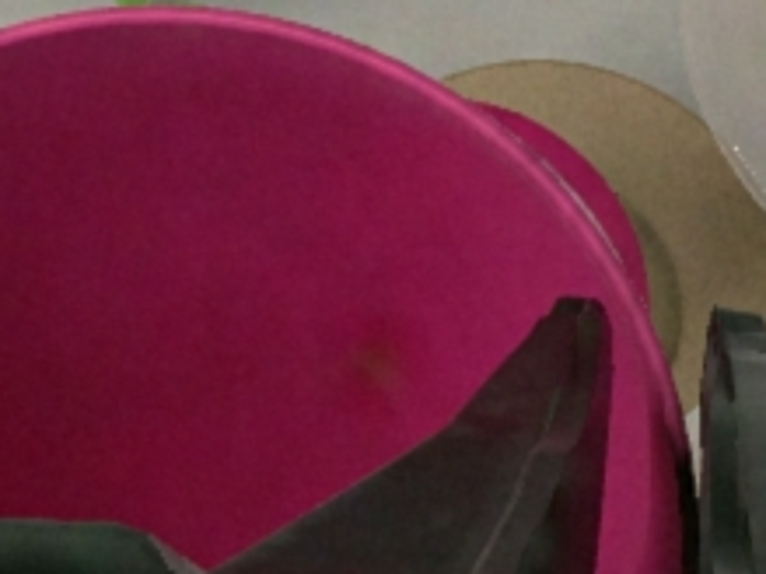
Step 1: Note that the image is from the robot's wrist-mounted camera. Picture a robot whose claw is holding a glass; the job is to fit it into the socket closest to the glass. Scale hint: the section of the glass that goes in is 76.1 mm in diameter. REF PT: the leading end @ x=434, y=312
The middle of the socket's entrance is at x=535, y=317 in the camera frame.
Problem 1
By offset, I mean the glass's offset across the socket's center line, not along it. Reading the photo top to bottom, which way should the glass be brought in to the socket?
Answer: Toward the bottom
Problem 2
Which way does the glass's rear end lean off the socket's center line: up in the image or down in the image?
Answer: down
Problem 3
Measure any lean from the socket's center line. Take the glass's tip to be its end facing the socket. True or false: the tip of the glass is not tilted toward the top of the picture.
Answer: False
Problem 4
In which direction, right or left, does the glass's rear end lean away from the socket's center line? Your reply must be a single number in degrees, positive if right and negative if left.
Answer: 1
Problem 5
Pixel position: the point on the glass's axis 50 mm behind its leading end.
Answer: x=388, y=349
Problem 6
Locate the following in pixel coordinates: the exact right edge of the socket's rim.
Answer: x=683, y=317
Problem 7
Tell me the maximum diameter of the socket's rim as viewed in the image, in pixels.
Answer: 299 px
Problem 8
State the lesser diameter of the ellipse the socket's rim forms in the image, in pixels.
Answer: 292 px
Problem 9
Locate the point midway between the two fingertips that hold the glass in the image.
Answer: x=667, y=307
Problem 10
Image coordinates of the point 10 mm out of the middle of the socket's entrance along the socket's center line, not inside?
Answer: x=532, y=320
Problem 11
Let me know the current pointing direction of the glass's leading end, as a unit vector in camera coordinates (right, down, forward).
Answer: [-0.02, 0.06, 1.00]
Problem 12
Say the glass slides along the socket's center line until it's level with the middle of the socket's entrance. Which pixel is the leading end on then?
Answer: x=515, y=269
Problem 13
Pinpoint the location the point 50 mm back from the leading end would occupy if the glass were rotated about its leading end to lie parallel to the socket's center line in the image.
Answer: x=384, y=339
